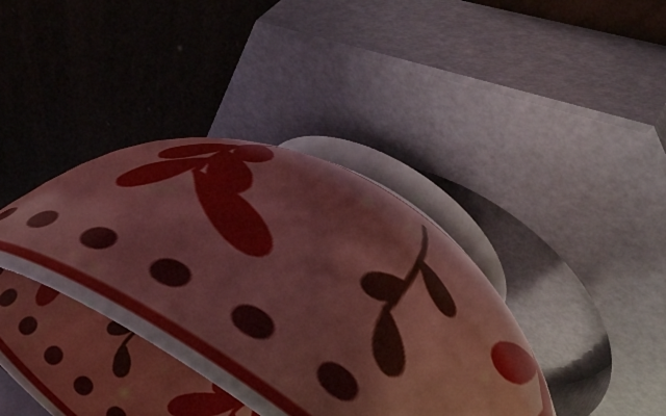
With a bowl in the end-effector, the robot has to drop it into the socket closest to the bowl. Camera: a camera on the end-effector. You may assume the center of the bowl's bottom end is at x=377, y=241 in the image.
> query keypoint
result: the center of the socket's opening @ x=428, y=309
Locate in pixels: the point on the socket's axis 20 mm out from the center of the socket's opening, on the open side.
x=383, y=377

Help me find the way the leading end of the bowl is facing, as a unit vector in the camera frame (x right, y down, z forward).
[0.52, -0.69, 0.50]

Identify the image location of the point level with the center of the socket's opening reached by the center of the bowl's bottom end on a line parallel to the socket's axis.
x=388, y=226

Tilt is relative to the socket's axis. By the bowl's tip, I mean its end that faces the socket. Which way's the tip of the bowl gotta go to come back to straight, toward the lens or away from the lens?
Away

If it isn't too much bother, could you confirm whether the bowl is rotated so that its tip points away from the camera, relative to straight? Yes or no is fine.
No

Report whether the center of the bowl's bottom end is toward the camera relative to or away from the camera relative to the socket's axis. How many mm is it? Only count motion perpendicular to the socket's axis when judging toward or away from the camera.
toward, 16.0 mm
